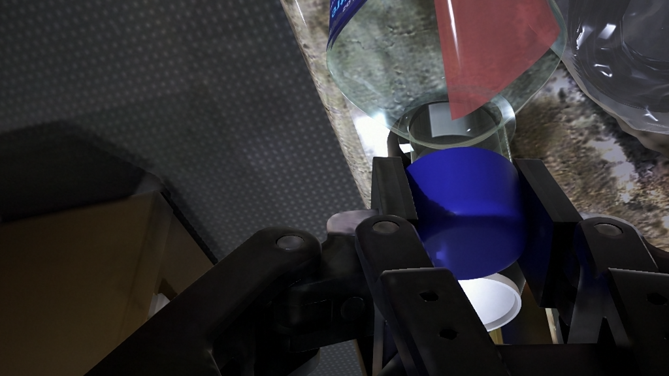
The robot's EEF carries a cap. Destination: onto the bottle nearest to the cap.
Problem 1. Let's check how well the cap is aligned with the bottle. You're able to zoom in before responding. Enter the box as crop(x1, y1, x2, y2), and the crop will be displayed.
crop(360, 100, 550, 290)
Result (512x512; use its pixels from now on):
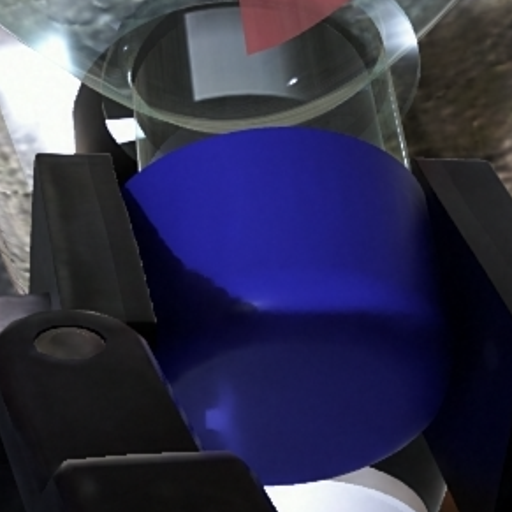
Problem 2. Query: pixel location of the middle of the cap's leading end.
(259, 237)
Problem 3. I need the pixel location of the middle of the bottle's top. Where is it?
(274, 189)
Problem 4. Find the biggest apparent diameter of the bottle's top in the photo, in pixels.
273
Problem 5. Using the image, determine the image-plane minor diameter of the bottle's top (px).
178
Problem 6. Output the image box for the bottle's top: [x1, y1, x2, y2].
[140, 93, 411, 273]
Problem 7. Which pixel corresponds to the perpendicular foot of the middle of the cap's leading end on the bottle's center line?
(279, 222)
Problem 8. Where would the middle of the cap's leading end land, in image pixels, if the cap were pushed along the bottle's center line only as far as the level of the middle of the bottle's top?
(254, 203)
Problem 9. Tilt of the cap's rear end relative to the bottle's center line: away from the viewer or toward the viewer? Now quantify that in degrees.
1° away
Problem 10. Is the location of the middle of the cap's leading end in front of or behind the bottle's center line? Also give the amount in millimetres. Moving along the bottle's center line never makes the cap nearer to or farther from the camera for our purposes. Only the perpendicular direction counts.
1.7 mm behind
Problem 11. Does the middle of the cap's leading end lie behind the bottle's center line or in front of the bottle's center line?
behind
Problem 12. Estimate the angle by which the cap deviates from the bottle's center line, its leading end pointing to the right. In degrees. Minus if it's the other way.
0
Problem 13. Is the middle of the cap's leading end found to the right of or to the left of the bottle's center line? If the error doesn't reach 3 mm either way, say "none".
none
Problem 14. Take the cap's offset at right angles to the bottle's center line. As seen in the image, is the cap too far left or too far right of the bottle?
Too far left
